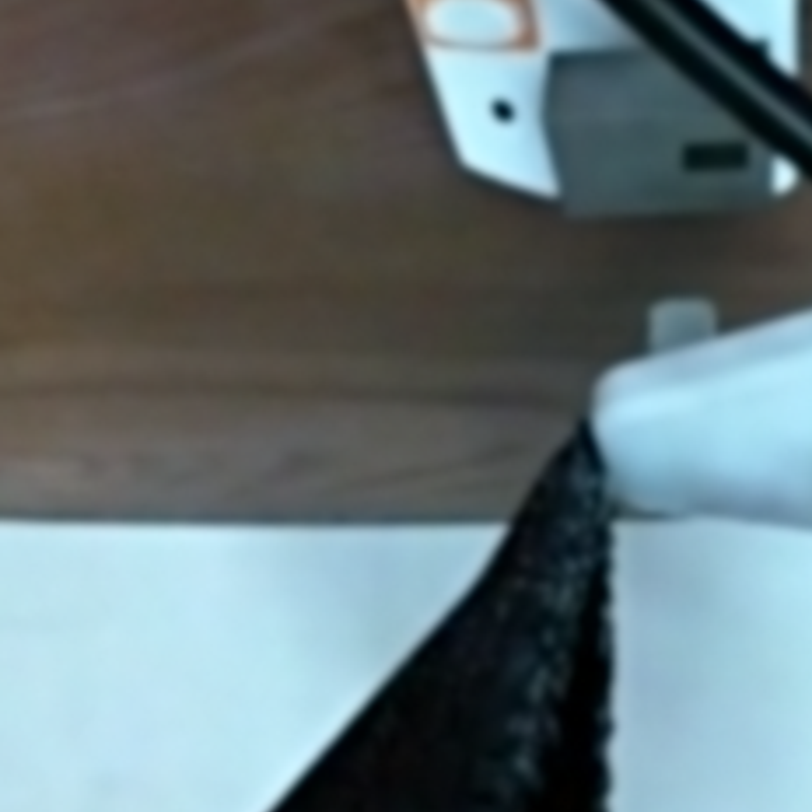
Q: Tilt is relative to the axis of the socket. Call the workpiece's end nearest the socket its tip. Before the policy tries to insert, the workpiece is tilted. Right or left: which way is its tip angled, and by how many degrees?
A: Right, 2 degrees

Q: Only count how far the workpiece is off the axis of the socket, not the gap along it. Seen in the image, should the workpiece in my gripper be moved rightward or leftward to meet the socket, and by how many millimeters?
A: Rightward, 4.8 mm

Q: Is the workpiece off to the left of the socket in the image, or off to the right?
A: It's off to the left.

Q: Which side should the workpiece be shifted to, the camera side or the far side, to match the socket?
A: The far side, 7.7 mm.

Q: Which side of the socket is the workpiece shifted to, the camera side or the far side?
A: The camera side, 7.7 mm.

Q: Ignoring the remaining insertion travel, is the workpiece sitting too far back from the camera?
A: No.
